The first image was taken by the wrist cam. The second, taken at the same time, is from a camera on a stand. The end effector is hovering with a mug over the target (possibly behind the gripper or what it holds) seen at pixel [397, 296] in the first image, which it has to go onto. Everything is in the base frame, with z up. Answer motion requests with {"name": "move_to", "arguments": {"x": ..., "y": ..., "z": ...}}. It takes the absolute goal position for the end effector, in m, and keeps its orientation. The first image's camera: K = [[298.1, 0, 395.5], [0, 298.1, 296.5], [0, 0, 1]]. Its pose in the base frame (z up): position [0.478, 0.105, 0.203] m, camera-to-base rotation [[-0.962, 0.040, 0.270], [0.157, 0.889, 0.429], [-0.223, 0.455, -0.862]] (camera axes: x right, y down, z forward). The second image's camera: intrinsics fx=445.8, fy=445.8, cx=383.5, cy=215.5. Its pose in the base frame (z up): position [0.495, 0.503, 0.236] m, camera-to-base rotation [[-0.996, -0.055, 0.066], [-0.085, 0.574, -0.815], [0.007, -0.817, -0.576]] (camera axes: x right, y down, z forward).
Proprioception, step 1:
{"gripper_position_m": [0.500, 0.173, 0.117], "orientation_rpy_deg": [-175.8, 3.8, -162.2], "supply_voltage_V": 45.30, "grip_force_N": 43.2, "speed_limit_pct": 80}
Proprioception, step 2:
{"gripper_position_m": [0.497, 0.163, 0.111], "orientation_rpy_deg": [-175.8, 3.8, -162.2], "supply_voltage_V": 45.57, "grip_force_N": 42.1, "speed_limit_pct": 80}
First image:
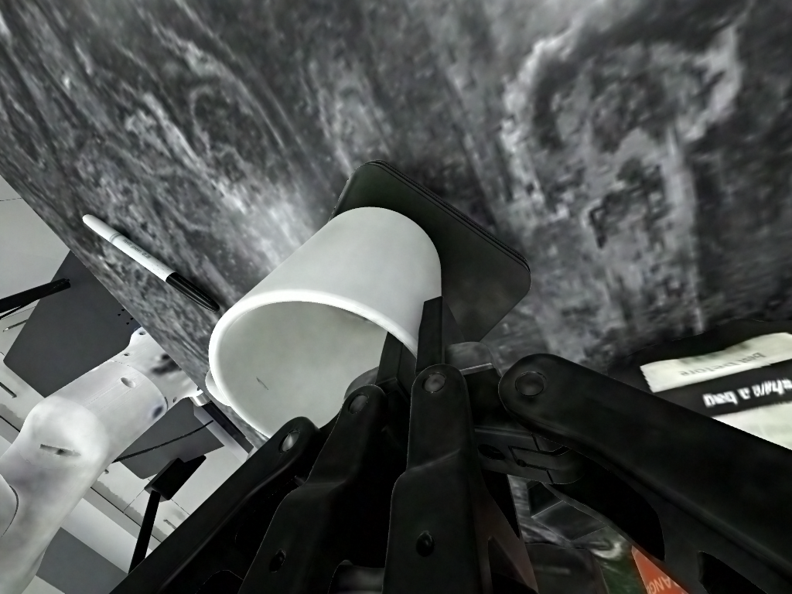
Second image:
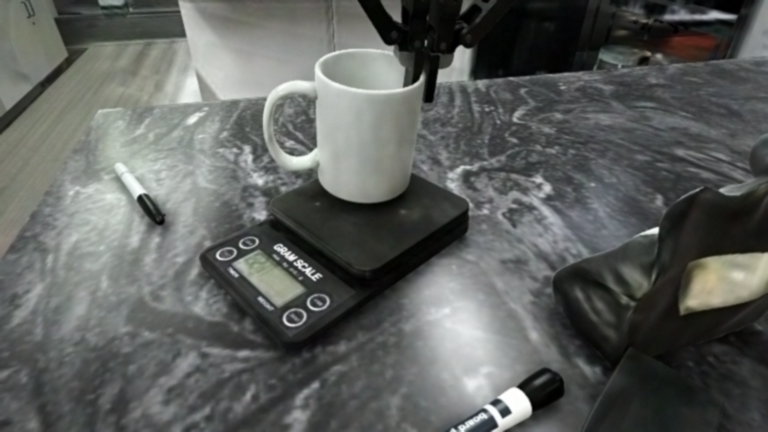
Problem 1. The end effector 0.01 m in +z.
{"name": "move_to", "arguments": {"x": 0.497, "y": 0.163, "z": 0.121}}
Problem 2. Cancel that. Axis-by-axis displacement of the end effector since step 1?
[-0.003, -0.010, -0.006]
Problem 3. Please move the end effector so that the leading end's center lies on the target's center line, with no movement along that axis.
{"name": "move_to", "arguments": {"x": 0.489, "y": 0.187, "z": 0.111}}
